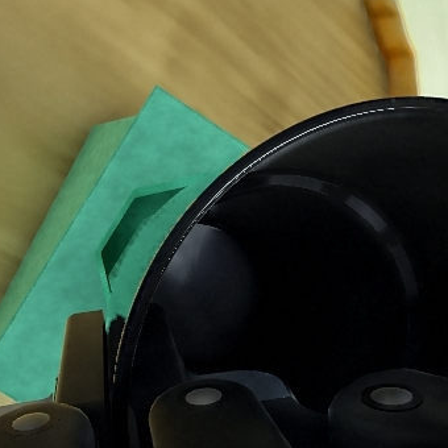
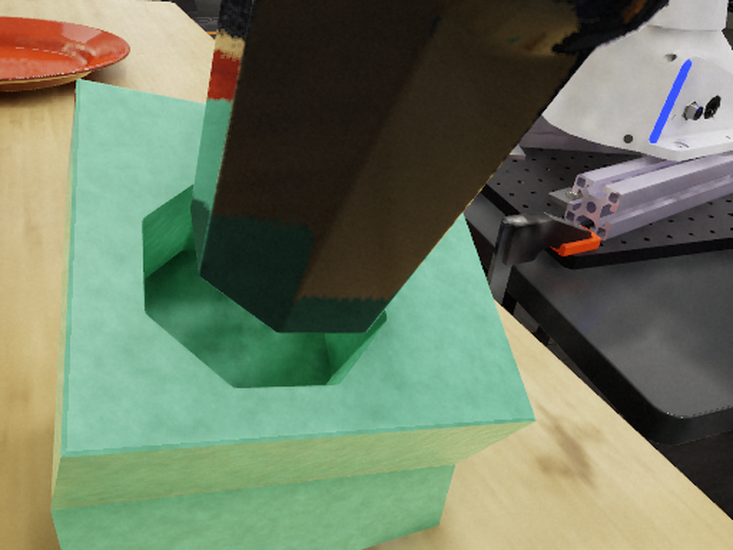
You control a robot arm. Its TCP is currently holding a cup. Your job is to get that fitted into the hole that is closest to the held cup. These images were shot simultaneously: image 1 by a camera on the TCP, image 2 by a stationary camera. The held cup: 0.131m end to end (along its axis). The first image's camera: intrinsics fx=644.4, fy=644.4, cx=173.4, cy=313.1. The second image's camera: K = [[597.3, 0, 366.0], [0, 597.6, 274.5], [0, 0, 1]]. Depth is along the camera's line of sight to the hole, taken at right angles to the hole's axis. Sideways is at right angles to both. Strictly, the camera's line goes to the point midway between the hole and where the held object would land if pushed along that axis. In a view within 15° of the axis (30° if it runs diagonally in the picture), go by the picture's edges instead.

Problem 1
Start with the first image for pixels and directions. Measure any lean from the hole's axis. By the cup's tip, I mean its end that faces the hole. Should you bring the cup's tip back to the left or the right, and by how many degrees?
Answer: The right, 8°
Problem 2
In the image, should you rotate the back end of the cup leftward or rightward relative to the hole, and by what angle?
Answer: Leftward, 8°
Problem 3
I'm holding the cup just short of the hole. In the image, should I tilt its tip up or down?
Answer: Down
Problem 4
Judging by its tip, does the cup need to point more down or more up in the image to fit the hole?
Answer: down
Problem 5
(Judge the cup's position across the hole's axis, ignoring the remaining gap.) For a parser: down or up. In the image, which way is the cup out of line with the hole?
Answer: down
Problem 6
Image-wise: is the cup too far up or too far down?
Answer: Too far down
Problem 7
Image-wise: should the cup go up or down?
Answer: Up
